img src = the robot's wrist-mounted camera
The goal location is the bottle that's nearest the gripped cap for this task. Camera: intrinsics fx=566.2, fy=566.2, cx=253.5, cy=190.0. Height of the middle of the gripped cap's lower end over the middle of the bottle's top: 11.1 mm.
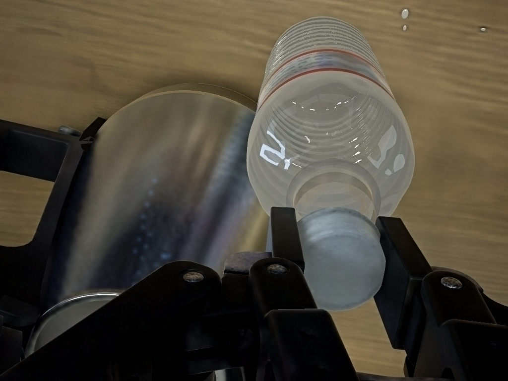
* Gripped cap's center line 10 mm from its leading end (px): (337, 269)
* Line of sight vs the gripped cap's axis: 32°
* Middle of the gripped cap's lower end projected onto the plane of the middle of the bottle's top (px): (331, 231)
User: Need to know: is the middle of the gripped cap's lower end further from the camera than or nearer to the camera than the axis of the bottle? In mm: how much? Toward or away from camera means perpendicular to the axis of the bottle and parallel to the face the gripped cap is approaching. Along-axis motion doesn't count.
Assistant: Further, 4 mm
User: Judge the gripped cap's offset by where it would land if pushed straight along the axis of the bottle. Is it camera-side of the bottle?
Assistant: No.
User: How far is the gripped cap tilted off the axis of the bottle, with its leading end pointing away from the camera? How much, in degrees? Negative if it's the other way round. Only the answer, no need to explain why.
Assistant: 1
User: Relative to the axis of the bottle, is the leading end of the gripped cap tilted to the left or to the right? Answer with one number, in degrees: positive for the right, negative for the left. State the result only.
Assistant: -5
